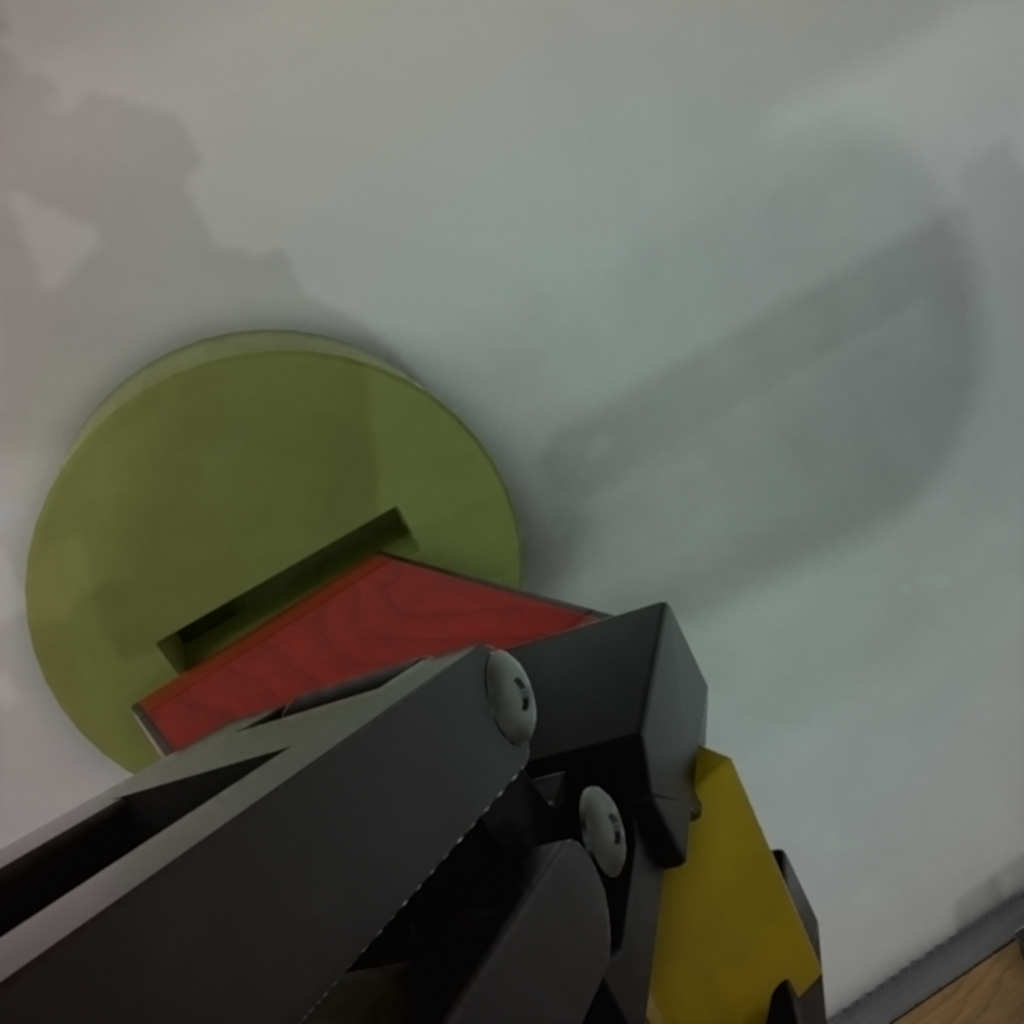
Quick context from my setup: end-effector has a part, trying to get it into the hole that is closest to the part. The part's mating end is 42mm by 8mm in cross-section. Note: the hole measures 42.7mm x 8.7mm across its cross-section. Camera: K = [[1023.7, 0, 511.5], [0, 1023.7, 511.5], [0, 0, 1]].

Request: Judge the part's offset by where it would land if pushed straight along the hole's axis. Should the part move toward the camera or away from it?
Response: toward
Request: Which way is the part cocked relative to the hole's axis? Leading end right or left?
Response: left
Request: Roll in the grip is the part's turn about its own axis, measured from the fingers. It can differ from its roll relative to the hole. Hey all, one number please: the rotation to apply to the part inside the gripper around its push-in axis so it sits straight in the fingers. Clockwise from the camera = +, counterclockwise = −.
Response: -2°
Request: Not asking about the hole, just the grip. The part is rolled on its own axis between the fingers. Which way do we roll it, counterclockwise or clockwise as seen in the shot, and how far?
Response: Counterclockwise, 2°
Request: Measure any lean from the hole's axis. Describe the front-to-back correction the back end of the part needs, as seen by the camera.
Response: Leaning away from the camera
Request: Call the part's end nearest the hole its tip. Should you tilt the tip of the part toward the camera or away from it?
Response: toward
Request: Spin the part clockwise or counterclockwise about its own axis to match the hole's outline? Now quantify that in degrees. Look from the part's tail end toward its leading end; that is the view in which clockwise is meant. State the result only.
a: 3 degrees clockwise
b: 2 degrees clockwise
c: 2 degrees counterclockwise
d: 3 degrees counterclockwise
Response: d
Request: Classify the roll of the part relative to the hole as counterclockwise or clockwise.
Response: clockwise
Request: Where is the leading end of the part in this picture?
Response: x=273, y=645
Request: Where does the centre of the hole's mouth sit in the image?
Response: x=292, y=594
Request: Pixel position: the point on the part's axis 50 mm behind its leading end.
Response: x=412, y=733
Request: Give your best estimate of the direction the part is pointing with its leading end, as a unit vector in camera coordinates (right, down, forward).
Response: [-0.49, -0.07, 0.87]
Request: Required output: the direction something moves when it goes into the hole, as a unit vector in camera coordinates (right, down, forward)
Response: [-0.30, -0.28, 0.91]
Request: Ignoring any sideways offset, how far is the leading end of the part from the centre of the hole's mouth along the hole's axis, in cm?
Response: 1.2 cm
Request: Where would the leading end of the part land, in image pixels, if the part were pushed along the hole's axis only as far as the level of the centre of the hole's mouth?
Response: x=267, y=614
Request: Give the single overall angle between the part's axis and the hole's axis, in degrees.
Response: 17 degrees
